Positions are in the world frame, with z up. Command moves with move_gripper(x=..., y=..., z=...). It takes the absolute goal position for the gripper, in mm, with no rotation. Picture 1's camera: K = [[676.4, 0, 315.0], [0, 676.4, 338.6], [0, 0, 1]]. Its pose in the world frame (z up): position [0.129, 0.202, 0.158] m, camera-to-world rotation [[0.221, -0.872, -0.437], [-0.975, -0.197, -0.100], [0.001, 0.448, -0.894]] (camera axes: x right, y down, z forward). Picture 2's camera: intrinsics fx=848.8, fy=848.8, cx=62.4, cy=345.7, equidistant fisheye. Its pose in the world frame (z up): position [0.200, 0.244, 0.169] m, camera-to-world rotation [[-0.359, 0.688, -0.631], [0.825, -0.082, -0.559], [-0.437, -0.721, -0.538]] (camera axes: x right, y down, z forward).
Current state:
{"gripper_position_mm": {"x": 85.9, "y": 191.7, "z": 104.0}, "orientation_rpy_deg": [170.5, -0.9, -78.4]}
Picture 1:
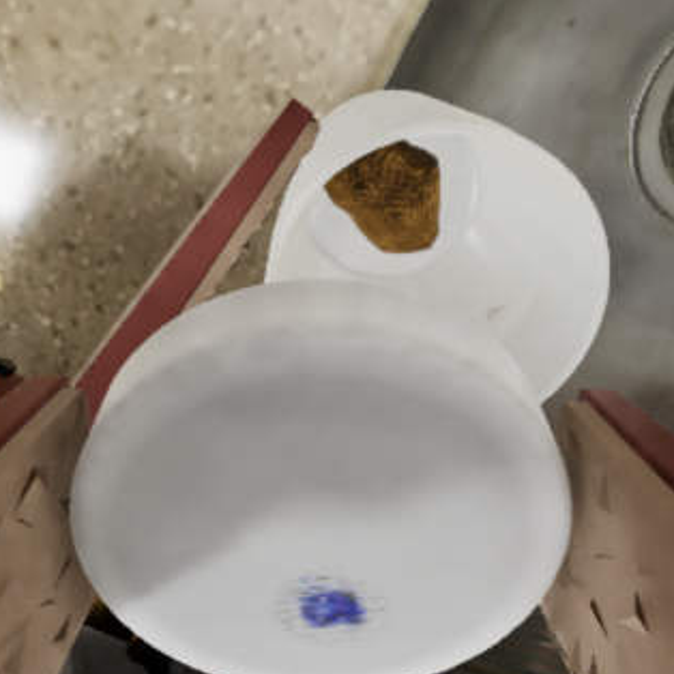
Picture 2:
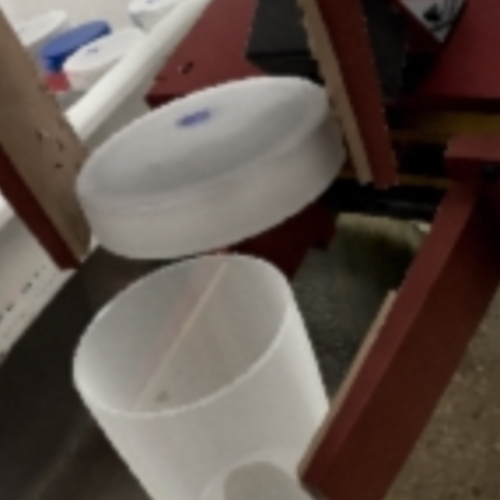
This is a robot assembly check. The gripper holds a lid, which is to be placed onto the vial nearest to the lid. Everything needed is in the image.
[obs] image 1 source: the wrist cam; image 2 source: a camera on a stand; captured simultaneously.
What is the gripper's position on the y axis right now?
191.7
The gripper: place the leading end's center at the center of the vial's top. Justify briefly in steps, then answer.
Now at {"x": 85.9, "y": 191.7, "z": 104.0}
Move by {"x": 13.5, "y": -10.7, "z": -18.2}
x: 85.9 + 13.5 = 99.4
y: 191.7 - 10.7 = 181.0
z: 104.0 - 18.2 = 85.8
Answer: move_gripper(x=99.4, y=181.0, z=85.8)
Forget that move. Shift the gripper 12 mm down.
move_gripper(x=85.9, y=191.7, z=92.0)
